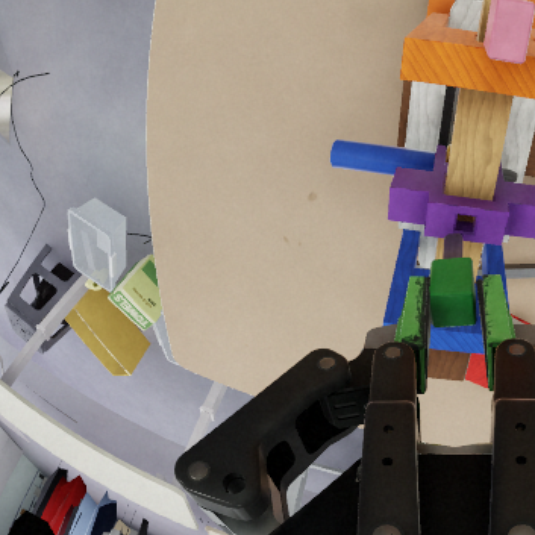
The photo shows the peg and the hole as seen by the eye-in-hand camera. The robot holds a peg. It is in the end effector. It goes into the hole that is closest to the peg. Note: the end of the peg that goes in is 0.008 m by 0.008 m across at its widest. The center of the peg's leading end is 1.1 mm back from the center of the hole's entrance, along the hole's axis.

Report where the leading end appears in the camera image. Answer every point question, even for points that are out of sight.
x=454, y=238

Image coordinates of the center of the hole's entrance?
x=465, y=224

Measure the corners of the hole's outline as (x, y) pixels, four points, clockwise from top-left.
x=456, y=214, x=477, y=217, x=474, y=234, x=453, y=231

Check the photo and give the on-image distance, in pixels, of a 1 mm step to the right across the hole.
2.3

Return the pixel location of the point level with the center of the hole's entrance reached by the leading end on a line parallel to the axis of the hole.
x=454, y=236

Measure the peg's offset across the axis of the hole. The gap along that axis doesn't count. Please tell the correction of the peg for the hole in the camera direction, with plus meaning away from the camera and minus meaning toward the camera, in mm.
-7 mm

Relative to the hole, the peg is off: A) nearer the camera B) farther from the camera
B

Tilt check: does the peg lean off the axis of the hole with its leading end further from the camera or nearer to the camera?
further

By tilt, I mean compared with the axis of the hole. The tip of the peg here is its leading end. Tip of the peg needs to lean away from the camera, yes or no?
No

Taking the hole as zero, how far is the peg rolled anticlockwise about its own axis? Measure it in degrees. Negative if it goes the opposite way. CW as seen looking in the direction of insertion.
+13

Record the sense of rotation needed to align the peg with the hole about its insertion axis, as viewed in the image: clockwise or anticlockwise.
clockwise
